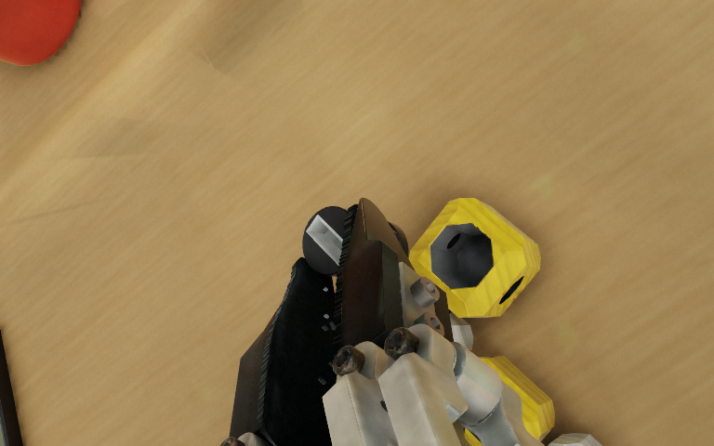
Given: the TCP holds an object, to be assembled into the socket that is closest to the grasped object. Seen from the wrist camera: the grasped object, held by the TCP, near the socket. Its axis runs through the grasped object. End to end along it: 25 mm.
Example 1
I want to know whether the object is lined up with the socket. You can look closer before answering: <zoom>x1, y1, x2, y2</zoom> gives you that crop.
<zoom>200, 60, 510, 370</zoom>
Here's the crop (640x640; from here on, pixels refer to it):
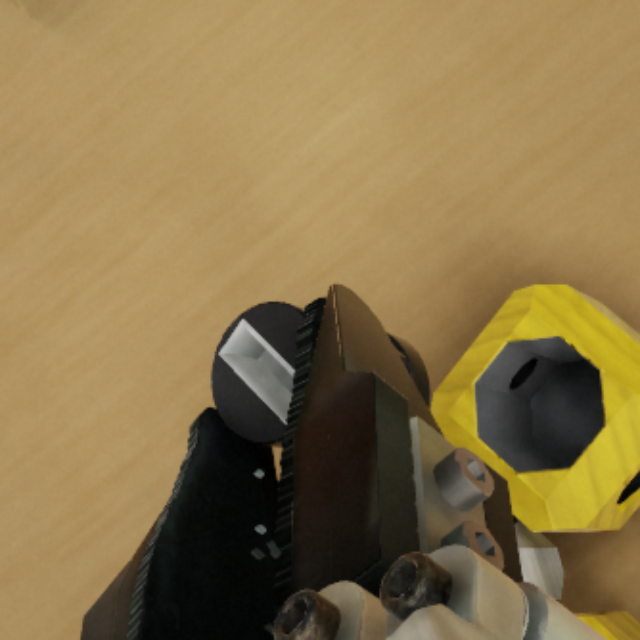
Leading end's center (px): (381, 397)
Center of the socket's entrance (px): (537, 403)
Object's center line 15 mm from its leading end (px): (315, 383)
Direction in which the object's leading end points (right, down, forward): [0.57, 0.15, 0.81]
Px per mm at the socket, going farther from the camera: 7.1
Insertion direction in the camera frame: [0.42, 0.12, 0.90]
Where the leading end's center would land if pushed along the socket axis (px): (422, 406)
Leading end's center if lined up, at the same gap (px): (502, 394)
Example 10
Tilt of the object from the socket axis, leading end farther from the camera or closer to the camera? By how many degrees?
10° closer
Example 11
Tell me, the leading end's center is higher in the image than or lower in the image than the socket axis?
Lower
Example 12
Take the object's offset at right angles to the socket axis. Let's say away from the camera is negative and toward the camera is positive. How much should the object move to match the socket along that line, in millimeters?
+16 mm
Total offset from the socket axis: 17 mm
